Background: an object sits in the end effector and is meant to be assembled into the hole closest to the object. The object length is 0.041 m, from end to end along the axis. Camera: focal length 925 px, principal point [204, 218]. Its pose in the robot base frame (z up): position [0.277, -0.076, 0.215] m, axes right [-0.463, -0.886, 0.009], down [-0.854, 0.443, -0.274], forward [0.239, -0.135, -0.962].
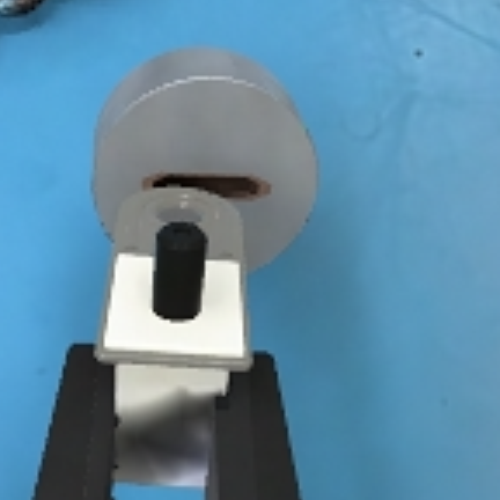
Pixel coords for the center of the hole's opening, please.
[206, 186]

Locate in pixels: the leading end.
[181, 189]

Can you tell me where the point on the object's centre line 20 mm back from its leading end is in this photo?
[177, 261]

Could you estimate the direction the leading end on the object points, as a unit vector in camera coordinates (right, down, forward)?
[0.00, -0.49, 0.87]

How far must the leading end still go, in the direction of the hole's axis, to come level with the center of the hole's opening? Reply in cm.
2.3 cm

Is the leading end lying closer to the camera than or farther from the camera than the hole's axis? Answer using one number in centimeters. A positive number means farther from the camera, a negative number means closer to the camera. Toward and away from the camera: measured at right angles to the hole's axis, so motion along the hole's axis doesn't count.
-1.2

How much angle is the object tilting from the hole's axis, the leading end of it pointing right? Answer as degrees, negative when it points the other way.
5

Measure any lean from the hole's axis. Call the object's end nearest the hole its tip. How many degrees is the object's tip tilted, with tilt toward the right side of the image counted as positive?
5°

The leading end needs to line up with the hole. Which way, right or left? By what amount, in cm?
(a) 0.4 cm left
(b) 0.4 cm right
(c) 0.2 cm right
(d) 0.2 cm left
b

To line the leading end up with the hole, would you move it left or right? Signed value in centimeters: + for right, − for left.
0.4

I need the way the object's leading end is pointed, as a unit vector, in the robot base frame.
[0.62, -0.33, -0.71]

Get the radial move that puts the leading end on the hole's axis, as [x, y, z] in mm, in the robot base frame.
[-9.3, -1.9, -7.7]
